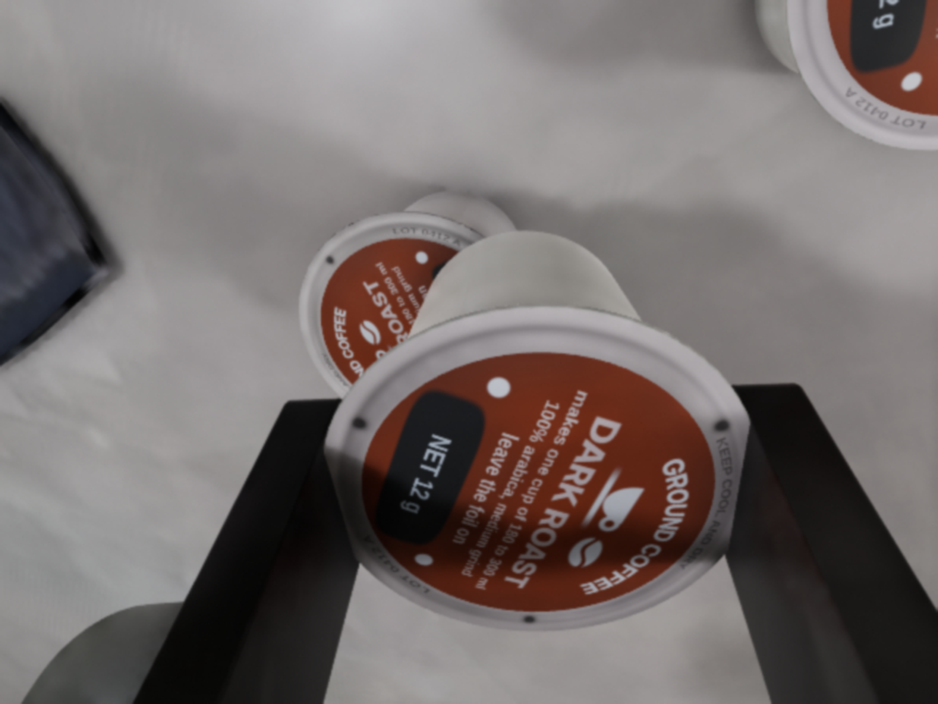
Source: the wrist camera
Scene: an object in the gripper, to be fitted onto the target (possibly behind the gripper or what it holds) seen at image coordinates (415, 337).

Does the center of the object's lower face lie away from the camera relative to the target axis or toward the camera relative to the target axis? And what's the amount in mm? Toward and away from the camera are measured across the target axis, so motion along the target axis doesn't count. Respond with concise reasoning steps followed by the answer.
Leading end at (521, 325), target at (415, 337)
Gap along the axis ≈ 3.1 mm
Pushed straight on, it lands at (523, 317)
Its miss has a component of 55.2 px toward the camera
Scale that way ≈ 4.45 px/mm
Offset = 55.2 / 4.45 = 12.4 mm
Final answer: 12.4 mm toward
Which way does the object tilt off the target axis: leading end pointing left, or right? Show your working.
Leading end at (521, 325)
30 mm back along its center line: (528, 424)
If it were straight, that would be at (503, 421)
The difference has a component of 24.3 px right
At about 7.1 px/mm, that's 24.3 / 7.1 = 3.4 mm
Its rear end leans asin(3.4 / 30) = 7° that way, so its leading end points left
Final answer: Left
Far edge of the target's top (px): (390, 417)
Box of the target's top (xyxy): [312, 233, 522, 424]
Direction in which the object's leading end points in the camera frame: [0.05, -0.50, 0.86]
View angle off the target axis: 32°
